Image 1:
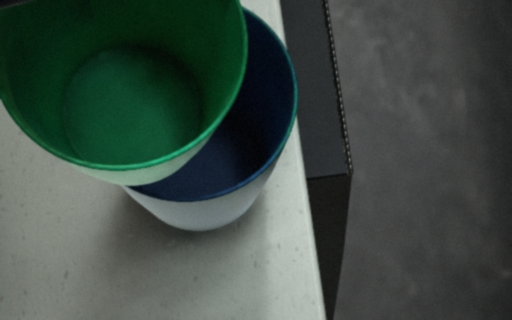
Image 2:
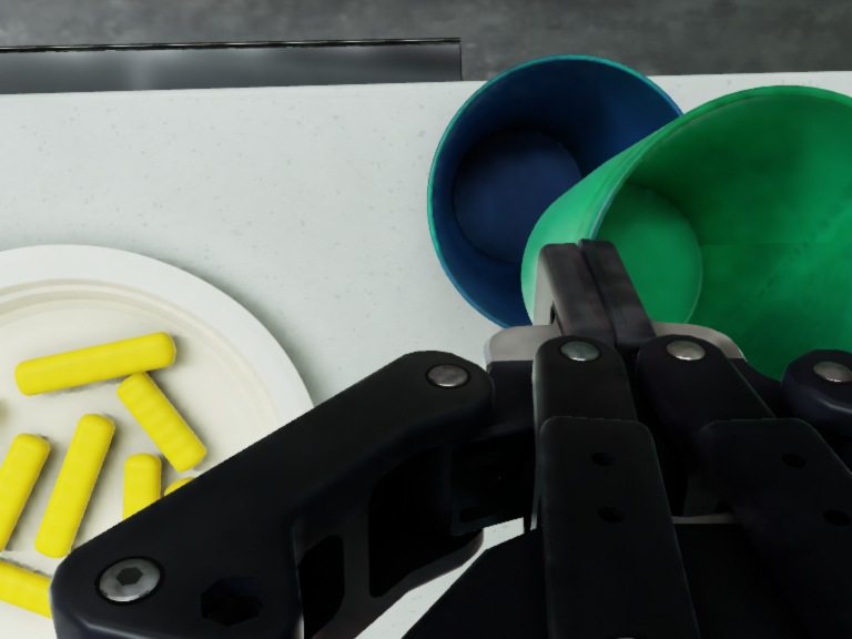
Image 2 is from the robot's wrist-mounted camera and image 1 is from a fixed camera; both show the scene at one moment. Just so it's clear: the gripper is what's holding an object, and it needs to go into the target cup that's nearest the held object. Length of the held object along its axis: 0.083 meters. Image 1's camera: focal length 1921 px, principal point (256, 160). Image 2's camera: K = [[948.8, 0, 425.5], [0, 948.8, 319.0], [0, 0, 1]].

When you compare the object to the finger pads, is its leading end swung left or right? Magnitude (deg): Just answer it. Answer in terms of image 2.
8.8° left

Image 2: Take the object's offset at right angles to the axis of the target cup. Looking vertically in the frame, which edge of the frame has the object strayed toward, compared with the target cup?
The bottom edge

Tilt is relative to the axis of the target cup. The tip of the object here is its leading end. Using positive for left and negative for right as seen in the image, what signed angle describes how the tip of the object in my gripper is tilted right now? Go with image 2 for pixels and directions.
5.4°

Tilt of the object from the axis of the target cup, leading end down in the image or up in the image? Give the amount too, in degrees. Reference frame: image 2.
1.6° down
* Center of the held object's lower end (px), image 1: (132, 113)
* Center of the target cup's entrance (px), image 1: (186, 95)
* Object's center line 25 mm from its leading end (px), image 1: (128, 94)
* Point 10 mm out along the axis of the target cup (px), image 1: (184, 85)
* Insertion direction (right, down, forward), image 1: [0.02, 0.32, 0.95]
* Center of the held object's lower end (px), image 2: (613, 274)
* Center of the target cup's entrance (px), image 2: (569, 201)
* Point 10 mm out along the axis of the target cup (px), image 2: (578, 202)
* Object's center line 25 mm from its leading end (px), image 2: (651, 281)
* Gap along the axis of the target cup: 12.1 mm
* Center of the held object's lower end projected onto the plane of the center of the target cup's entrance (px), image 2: (601, 270)
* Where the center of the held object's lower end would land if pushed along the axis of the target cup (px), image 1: (135, 125)
